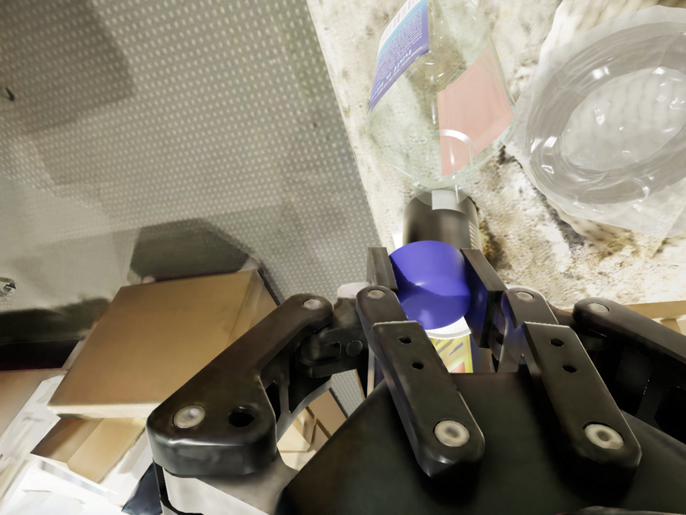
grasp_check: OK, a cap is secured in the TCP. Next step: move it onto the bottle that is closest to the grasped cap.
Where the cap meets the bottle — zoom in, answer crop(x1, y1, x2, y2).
crop(300, 110, 560, 370)
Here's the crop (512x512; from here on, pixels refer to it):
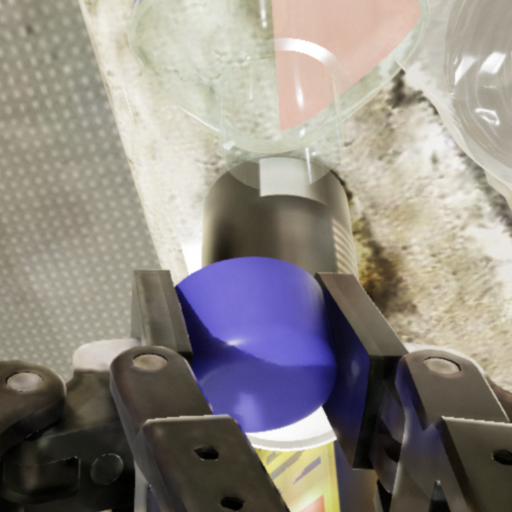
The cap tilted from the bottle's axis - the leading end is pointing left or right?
left
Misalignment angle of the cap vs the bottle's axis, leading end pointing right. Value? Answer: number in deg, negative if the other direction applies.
-6
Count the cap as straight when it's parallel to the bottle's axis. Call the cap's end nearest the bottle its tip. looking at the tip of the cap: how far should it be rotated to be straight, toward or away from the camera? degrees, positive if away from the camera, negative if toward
+3°
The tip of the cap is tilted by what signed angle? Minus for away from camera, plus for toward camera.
+3°
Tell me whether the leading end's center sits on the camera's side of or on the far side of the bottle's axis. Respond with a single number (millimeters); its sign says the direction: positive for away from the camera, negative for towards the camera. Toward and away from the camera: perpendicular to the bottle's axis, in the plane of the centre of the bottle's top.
15
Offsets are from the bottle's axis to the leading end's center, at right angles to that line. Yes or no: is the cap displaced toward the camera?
No
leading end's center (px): (242, 311)
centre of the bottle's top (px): (280, 143)
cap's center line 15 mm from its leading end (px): (251, 373)
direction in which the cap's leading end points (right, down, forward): [0.00, -0.74, 0.67]
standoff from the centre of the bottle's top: 34 mm
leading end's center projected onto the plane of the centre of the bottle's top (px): (241, 201)
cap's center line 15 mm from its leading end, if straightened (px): (242, 371)
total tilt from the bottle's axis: 7 deg
